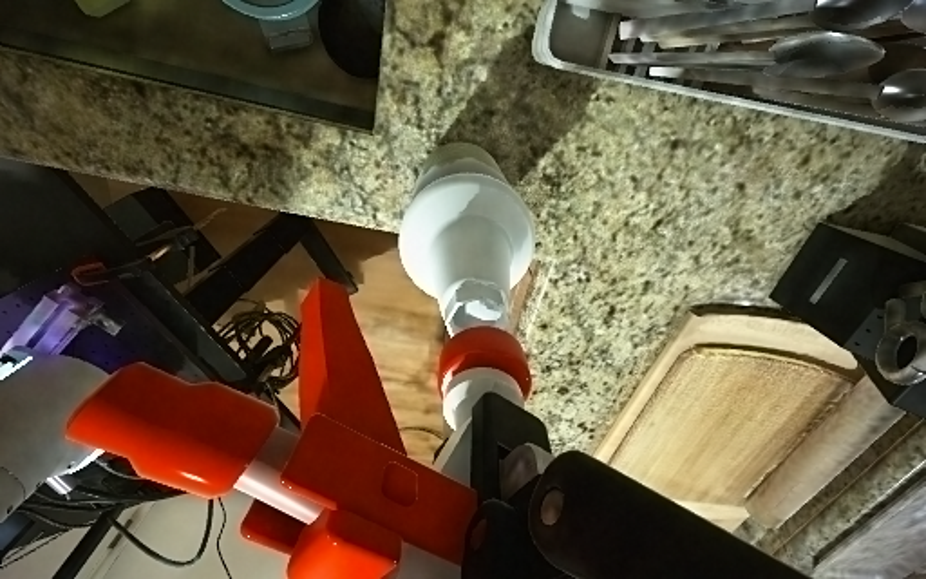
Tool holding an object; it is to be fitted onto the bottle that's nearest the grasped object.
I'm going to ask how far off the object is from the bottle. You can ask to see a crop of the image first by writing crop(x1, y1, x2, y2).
crop(410, 260, 600, 450)
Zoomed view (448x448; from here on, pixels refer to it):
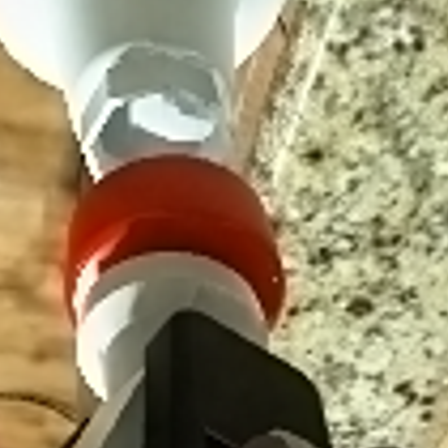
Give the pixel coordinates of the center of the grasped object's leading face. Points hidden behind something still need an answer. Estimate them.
[169, 243]
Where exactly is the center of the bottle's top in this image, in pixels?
[159, 150]
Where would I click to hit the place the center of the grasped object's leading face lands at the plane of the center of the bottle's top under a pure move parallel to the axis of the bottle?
[160, 172]
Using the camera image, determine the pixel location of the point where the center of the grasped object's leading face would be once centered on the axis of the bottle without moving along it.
[168, 220]
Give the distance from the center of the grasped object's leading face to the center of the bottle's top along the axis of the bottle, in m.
0.0197
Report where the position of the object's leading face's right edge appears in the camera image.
[271, 231]
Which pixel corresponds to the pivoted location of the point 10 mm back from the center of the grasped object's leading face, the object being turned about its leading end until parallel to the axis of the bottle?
[175, 286]
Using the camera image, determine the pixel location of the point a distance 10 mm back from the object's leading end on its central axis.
[173, 282]
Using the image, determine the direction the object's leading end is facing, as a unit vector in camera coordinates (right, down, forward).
[-0.01, -0.41, 0.91]
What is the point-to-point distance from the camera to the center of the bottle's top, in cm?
15.9 cm
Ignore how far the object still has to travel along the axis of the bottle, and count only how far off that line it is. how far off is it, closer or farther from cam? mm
farther, 4.7 mm
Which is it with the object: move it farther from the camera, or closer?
Move it closer to the camera, 4.7 mm.
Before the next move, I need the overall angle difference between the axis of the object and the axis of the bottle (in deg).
5
